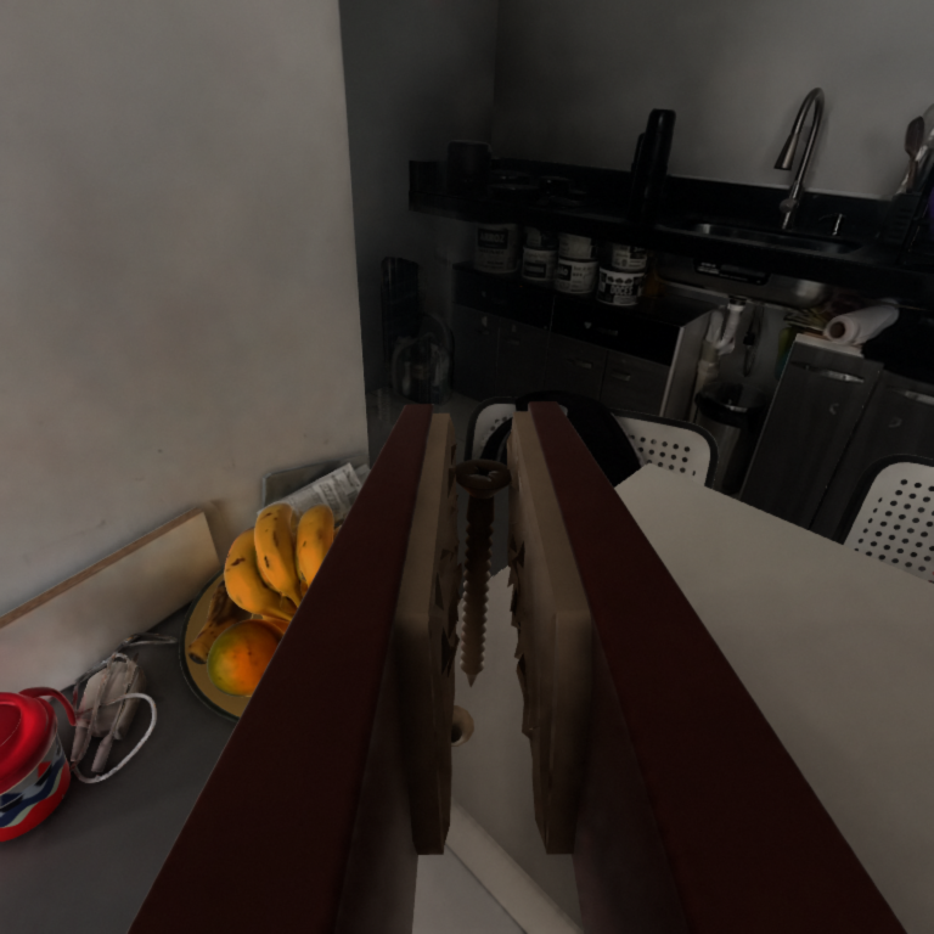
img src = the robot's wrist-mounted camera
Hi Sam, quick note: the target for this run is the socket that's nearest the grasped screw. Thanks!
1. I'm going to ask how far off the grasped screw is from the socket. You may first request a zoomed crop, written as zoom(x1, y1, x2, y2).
zoom(280, 490, 690, 900)
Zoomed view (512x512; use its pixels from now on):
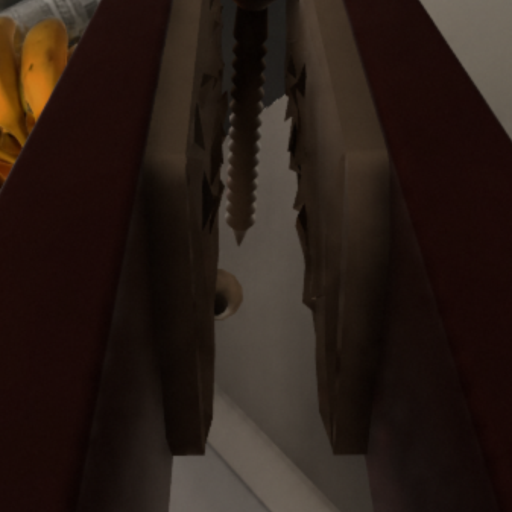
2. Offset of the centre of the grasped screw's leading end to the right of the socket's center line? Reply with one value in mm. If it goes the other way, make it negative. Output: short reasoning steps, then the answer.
Lower end at (238, 247), socket at (214, 293)
Gap along the axis ≈ 14.9 mm
Pushed straight in, it lands at (234, 320)
Its miss has a component of 20.6 px to the right
Scale that way ≈ 7.51 px/mm
Offset = 20.6 / 7.51 = 2.7 mm
Answer: 2.7
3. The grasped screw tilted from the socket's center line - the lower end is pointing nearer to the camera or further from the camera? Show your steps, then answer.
If it were straight, the grasped screw would be seen about 37° from end-on
It's seen about 42° from end-on
Its tail end leans 42 - 37 = 5° further from the camera, so its lower end points nearer to the camera
Answer: Nearer
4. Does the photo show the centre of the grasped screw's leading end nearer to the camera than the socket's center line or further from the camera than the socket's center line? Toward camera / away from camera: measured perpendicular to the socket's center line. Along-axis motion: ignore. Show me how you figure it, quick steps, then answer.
Lower end at (238, 247), socket at (214, 293)
Gap along the axis ≈ 14.9 mm
Pushed straight in, it lands at (234, 320)
Its miss has a component of 25.1 px nearer to the camera
Scale that way ≈ 7.02 px/mm
Offset = 25.1 / 7.02 = 3.6 mm
Answer: Nearer
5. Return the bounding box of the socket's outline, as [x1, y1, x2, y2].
[190, 272, 238, 316]
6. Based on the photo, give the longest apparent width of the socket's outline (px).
48 px
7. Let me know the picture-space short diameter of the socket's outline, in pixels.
44 px
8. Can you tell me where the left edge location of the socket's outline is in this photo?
(190, 292)
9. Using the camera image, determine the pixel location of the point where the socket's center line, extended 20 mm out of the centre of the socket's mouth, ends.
(218, 193)
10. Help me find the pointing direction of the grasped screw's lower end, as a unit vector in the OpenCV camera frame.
[-0.04, 0.89, 0.46]
